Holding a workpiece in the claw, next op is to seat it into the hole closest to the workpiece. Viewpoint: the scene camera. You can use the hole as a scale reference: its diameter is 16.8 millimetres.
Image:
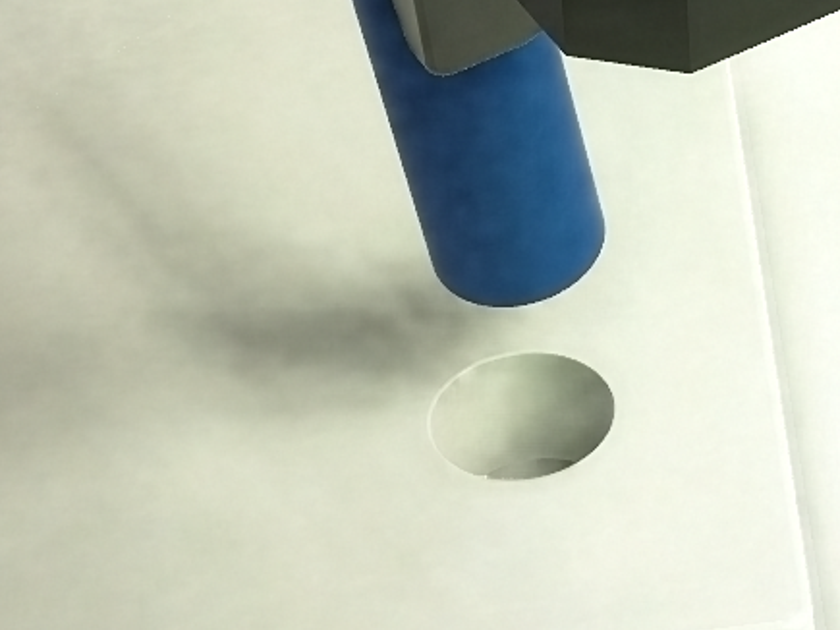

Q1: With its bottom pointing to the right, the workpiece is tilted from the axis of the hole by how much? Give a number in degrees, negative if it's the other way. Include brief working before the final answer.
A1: Bottom at (519, 244)
20 mm back along its center line: (476, 92)
If it were straight, that would be at (495, 73)
The difference has a component of 21.3 px to the left
At about 11.4 px/mm, that's 21.3 / 11.4 = 1.9 mm
Its top leans asin(1.9 / 20) = 5° that way, so its bottom points to the right
=> 5
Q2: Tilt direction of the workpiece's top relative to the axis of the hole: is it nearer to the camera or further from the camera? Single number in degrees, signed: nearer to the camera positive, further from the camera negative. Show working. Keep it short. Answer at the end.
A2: If it were straight, the workpiece would be seen about 49° from end-on
It's seen about 44° from end-on
Its top leans 49 - 44 = 5° nearer to the camera, so its bottom points further from the camera
=> 5
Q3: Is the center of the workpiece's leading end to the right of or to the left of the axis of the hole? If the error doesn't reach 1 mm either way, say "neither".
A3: Right
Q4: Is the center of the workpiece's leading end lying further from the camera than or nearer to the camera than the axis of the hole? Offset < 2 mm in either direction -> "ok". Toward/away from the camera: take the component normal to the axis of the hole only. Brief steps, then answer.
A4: Bottom at (519, 244), hole at (521, 414)
Gap along the axis ≈ 13.7 mm
Pushed straight in, it lands at (534, 354)
Its miss has a component of 56.7 px further from the camera
Scale that way ≈ 7.34 px/mm
Offset = 56.7 / 7.34 = 7.7 mm
=> Further
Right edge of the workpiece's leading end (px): (606, 225)
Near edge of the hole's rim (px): (530, 477)
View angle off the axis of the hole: 47°
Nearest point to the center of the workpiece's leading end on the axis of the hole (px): (505, 302)
